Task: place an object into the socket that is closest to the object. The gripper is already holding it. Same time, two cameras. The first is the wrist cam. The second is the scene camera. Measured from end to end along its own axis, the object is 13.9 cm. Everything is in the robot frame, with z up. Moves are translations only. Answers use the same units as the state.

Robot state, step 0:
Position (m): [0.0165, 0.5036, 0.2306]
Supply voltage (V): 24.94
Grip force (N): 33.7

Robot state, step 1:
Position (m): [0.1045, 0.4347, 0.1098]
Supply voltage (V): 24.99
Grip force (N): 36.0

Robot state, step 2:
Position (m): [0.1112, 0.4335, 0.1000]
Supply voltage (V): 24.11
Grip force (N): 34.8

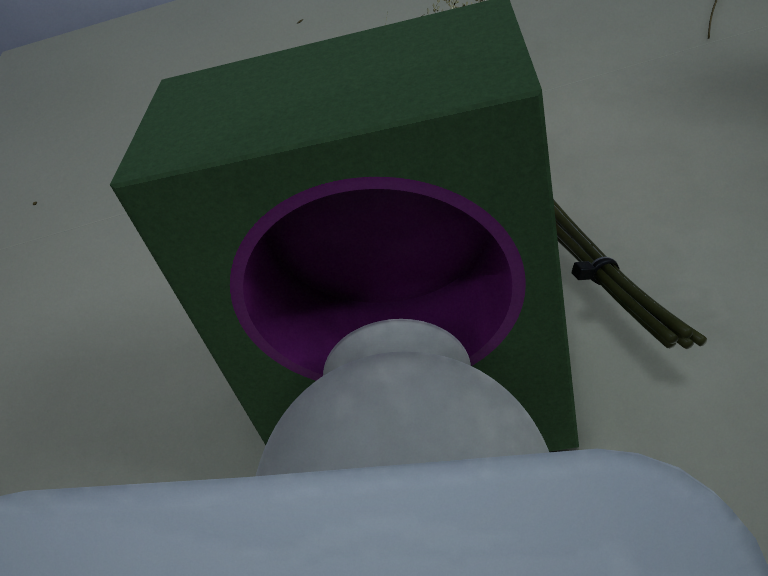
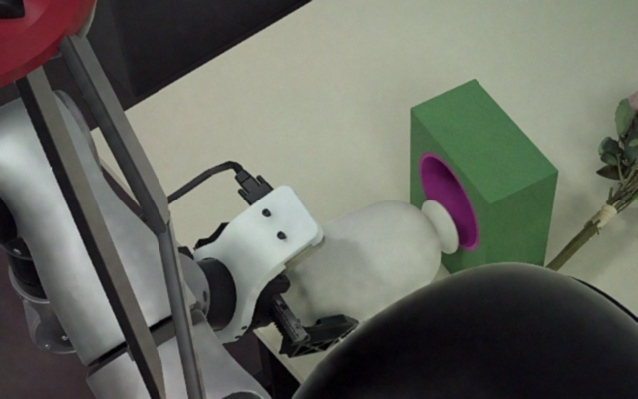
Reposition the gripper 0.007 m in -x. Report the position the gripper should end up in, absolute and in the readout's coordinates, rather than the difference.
[0.1042, 0.4335, 0.1000]

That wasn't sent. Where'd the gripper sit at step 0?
[0.0165, 0.5036, 0.2306]

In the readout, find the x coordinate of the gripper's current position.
0.1112
